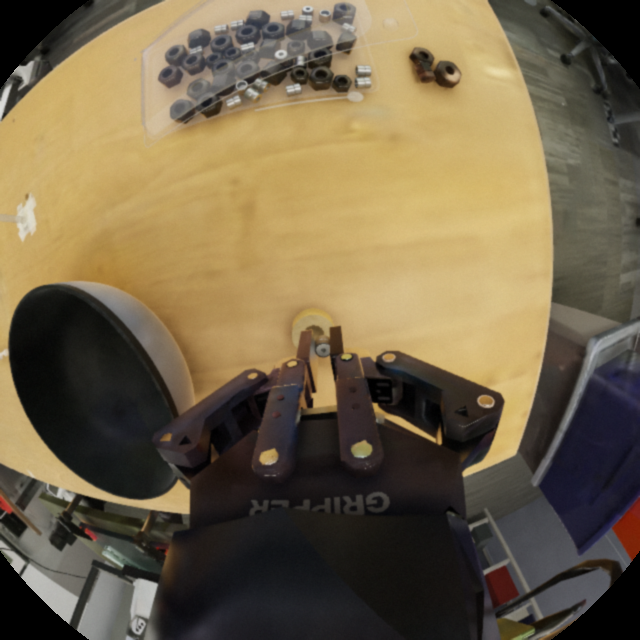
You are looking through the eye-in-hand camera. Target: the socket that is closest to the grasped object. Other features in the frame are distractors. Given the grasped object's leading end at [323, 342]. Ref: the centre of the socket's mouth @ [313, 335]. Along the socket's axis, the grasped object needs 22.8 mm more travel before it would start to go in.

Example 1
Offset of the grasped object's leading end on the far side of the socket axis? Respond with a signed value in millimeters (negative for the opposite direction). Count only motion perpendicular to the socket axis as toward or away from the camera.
-3.9

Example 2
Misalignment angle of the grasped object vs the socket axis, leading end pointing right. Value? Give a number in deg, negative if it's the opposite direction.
3
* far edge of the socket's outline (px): [314, 345]
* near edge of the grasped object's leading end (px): [322, 334]
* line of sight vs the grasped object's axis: 27°
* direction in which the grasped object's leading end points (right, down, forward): [0.00, -0.38, 0.92]
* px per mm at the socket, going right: 1.4
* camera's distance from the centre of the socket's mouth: 19.2 cm
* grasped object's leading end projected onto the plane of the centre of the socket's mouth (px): [321, 329]
